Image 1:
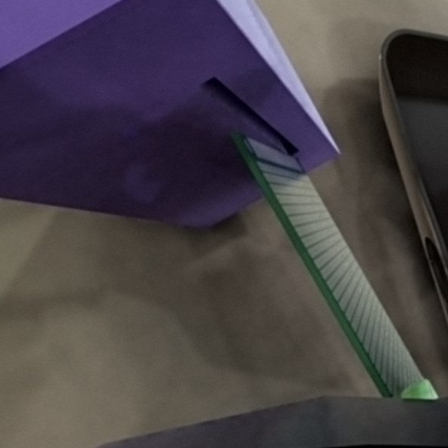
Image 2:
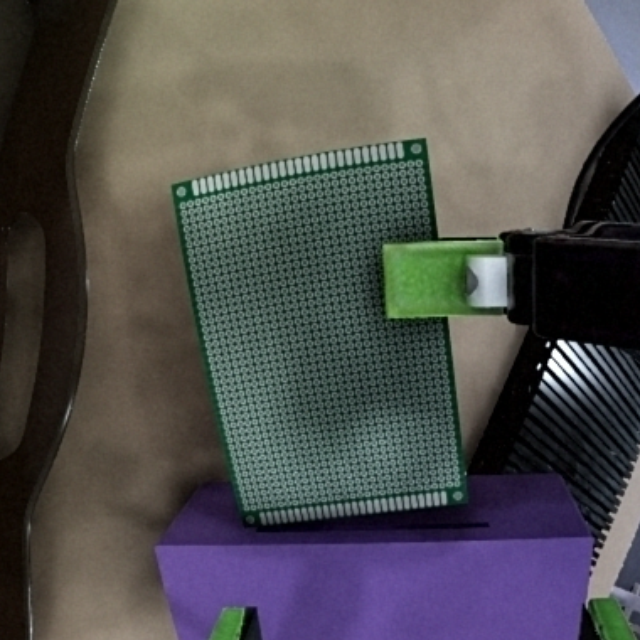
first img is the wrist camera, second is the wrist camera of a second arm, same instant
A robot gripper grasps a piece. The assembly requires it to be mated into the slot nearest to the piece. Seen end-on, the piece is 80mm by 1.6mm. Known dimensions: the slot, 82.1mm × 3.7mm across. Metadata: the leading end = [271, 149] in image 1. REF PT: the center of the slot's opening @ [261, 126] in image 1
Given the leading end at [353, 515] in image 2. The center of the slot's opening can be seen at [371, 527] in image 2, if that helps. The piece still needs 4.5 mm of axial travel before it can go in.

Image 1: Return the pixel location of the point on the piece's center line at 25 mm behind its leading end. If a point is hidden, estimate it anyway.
[320, 233]
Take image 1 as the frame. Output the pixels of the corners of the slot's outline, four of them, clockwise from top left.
[197, 86], [214, 76], [299, 150], [289, 156]
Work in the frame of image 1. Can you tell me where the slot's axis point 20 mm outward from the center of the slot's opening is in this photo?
[300, 197]
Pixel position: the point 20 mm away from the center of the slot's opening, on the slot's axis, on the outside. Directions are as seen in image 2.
[367, 474]
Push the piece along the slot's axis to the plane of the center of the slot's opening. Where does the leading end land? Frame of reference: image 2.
[354, 526]
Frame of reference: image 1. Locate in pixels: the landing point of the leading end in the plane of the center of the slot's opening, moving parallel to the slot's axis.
[263, 133]
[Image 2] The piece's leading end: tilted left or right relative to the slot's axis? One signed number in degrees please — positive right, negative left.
6
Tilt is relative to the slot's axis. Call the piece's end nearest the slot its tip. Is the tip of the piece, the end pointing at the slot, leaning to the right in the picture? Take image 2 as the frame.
Yes
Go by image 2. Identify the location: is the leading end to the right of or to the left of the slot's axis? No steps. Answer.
Left
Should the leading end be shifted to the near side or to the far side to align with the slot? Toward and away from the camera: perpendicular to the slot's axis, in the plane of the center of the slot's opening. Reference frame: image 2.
Near side
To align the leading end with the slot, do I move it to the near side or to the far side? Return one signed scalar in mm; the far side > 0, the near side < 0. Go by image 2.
-1.9
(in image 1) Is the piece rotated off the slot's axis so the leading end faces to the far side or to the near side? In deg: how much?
6° to the near side
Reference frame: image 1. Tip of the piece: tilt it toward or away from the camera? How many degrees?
Away, 6°
